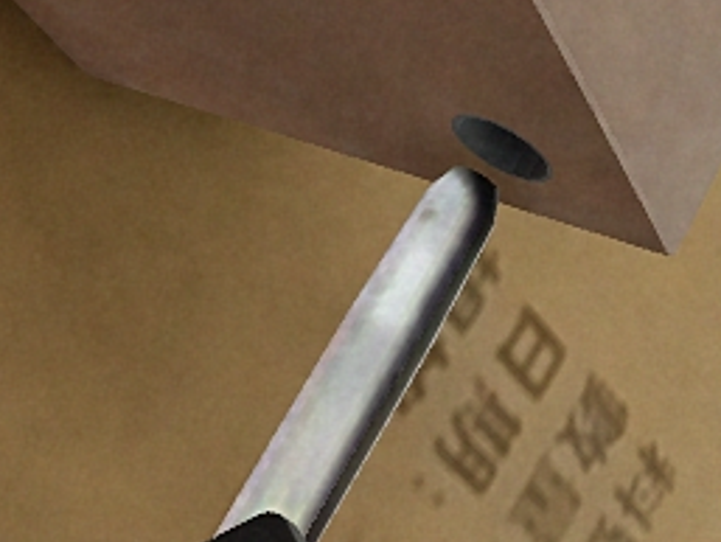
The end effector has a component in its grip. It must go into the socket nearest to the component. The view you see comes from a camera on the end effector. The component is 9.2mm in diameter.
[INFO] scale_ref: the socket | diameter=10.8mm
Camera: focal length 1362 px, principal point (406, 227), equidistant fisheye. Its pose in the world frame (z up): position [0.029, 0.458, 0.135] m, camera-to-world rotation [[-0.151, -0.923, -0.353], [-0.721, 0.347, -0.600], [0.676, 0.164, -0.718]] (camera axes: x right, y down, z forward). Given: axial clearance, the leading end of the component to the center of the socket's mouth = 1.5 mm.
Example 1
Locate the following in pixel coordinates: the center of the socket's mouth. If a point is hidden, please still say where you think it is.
(501, 149)
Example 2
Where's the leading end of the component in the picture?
(477, 178)
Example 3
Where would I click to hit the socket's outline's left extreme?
(456, 122)
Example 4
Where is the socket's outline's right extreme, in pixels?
(546, 175)
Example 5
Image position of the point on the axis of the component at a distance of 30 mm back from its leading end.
(339, 414)
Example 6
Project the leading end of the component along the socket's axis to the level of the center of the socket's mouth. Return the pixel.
(484, 167)
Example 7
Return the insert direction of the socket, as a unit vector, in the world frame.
[0.59, -0.81, 0.00]
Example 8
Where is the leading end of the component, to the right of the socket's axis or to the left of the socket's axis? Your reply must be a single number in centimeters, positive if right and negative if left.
-0.06
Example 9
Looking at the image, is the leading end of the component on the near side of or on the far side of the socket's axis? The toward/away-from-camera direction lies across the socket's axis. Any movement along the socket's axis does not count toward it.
far side
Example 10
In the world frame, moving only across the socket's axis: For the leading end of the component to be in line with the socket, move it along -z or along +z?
+z
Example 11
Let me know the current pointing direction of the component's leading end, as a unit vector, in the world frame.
[0.58, -0.82, -0.02]
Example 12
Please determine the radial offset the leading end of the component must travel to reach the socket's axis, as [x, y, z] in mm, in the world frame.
[3.8, 2.7, 5.8]
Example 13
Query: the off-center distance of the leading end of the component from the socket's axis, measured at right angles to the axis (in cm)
0.75 cm
